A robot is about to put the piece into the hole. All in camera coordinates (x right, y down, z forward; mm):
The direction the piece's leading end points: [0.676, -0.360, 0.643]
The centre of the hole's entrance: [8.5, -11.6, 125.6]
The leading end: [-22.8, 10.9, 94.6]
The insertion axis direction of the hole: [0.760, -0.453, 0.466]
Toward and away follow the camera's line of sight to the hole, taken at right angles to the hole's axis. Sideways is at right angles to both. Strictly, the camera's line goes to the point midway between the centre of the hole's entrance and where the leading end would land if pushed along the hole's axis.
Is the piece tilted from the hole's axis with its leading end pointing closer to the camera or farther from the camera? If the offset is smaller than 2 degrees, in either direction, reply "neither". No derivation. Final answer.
Farther
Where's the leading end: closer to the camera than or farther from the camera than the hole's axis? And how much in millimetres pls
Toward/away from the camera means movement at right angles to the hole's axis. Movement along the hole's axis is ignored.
Closer, 10 mm
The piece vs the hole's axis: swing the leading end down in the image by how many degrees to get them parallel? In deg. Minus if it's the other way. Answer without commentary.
-2.6
